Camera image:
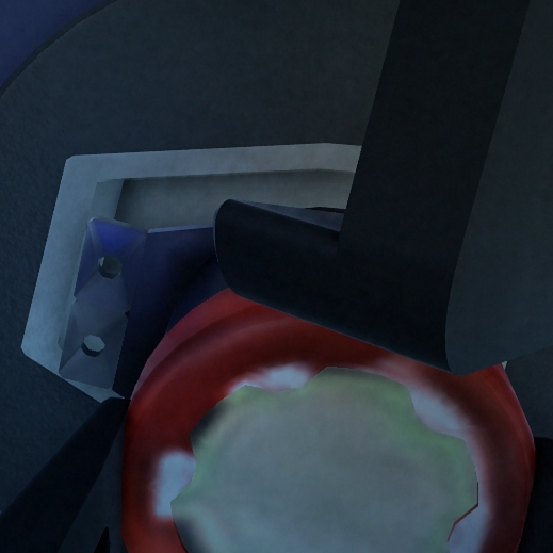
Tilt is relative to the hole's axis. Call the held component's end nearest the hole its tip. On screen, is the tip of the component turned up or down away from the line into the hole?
up

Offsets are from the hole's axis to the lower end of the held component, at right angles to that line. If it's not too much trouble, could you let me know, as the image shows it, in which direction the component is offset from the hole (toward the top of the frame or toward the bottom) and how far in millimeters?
Toward the bottom of the frame, 3 mm
